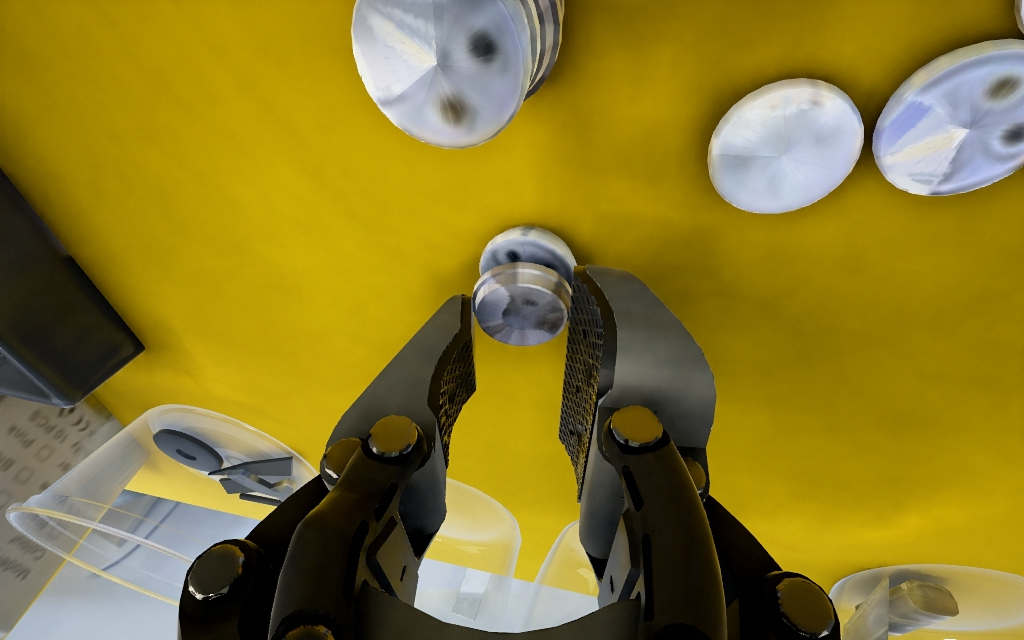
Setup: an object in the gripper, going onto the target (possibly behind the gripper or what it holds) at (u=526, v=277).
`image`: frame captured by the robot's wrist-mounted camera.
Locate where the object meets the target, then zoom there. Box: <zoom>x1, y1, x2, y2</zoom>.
<zoom>440, 150, 620, 330</zoom>
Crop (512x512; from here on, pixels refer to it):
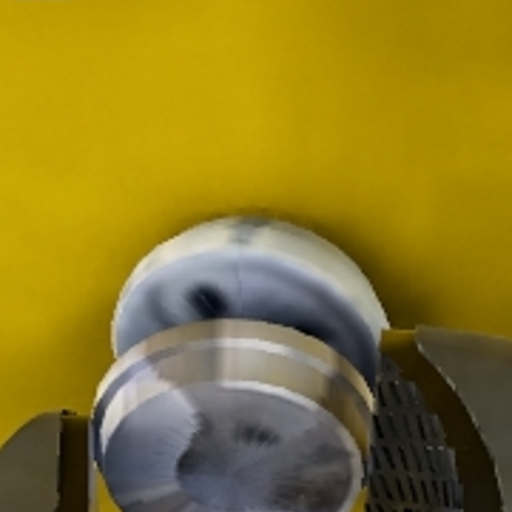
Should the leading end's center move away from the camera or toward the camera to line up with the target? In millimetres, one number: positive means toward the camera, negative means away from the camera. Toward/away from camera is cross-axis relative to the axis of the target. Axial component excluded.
4
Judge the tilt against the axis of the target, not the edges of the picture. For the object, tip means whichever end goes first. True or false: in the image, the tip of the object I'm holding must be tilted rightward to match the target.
True
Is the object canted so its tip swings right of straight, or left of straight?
Left
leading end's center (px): [234, 422]
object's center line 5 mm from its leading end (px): [232, 462]
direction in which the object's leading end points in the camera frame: [0.05, -0.74, 0.68]
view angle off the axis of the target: 42°
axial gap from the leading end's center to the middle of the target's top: 4 mm
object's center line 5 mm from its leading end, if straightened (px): [222, 460]
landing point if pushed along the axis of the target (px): [243, 395]
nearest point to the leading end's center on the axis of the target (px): [237, 391]
